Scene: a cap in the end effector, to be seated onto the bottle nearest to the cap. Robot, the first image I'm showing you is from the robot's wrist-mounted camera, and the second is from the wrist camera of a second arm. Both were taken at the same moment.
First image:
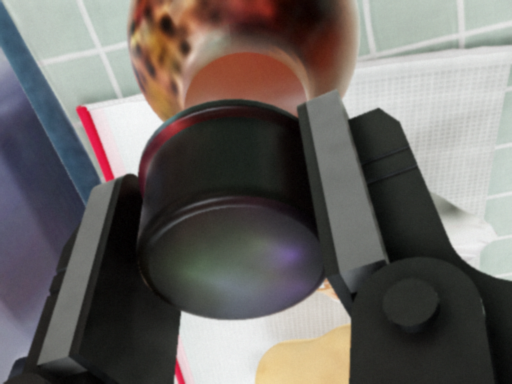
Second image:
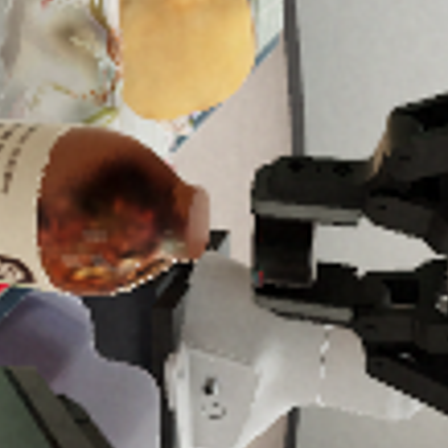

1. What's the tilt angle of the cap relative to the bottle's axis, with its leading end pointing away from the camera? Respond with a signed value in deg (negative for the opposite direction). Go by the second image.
-7

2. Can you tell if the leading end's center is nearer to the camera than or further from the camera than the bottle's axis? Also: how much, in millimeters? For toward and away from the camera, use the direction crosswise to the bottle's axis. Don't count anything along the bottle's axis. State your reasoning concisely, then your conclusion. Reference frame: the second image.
The second image: leading end at (258, 237), bottle at (199, 223)
The first image: leading end at (233, 177), bottle at (246, 112)
Let g be the gap along the axis, d the offset away from the second image's camera, and s the offset downward in the second image
s ≈ 2.1 mm
In the second image it looks 21.6 mm out along the axis: 0.95 g + 0.32 d = 21.6
In the first image it looks 11.5 mm out along the axis: 0.45 g + 0.86 d - 0.22 s = 11.5
Solving: g = 21.9 mm, d = 2.4 mm
Answer: further, 2.4 mm

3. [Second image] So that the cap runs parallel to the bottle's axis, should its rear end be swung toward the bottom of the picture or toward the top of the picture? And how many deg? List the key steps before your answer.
Leading end at (258, 237)
20 mm back along its center line: (313, 242)
If it were straight, that would be at (312, 245)
The difference has a component of 3.2 px toward the top of the picture
At about 2.98 px/mm, that's 3.2 / 2.98 = 1.1 mm
Its rear end leans asin(1.1 / 20) = 3° that way, so its leading end points toward the bottom of the picture
Answer: down, 3 deg

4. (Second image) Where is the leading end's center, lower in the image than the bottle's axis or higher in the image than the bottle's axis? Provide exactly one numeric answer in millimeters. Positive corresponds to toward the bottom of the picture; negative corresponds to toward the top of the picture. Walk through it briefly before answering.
Leading end at (258, 237), bottle at (199, 223)
Gap along the axis ≈ 22.0 mm
Pushed straight on, it lands at (200, 230)
Its miss has a component of 5.9 px toward the bottom of the picture
Scale that way ≈ 2.83 px/mm
Offset = 5.9 / 2.83 = 2.1 mm
Answer: 2.1
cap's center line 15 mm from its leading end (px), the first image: (236, 239)
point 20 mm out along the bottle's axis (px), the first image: (247, 162)
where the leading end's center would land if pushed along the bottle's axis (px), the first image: (234, 119)

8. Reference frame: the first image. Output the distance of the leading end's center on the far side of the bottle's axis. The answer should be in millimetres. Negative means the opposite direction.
1.8

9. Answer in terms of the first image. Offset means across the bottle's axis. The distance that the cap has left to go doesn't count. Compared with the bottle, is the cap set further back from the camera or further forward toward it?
Further back
